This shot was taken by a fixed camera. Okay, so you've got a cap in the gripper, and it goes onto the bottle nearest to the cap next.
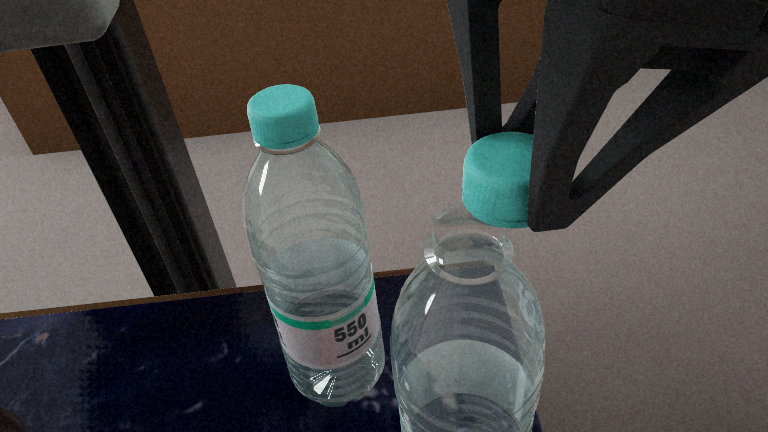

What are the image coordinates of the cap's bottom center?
(509, 196)
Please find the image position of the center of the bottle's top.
(468, 249)
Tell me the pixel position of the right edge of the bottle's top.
(514, 251)
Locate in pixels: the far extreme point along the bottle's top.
(470, 219)
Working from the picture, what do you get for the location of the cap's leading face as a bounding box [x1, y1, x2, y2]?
[462, 167, 558, 229]
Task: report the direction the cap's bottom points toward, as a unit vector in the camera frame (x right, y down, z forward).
[0.07, 0.74, 0.67]
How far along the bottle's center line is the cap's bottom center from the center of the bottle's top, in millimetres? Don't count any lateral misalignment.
24.2 mm
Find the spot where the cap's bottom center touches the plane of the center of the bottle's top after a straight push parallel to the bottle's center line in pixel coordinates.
(505, 248)
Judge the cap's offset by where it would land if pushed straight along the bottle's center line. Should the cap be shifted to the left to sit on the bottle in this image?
Yes
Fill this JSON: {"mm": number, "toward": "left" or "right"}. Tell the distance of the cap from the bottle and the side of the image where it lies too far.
{"mm": 13.1, "toward": "right"}
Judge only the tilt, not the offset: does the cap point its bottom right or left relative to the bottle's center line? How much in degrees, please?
0.7° left
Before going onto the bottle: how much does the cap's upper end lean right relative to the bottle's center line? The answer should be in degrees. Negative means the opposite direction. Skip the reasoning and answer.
0.7
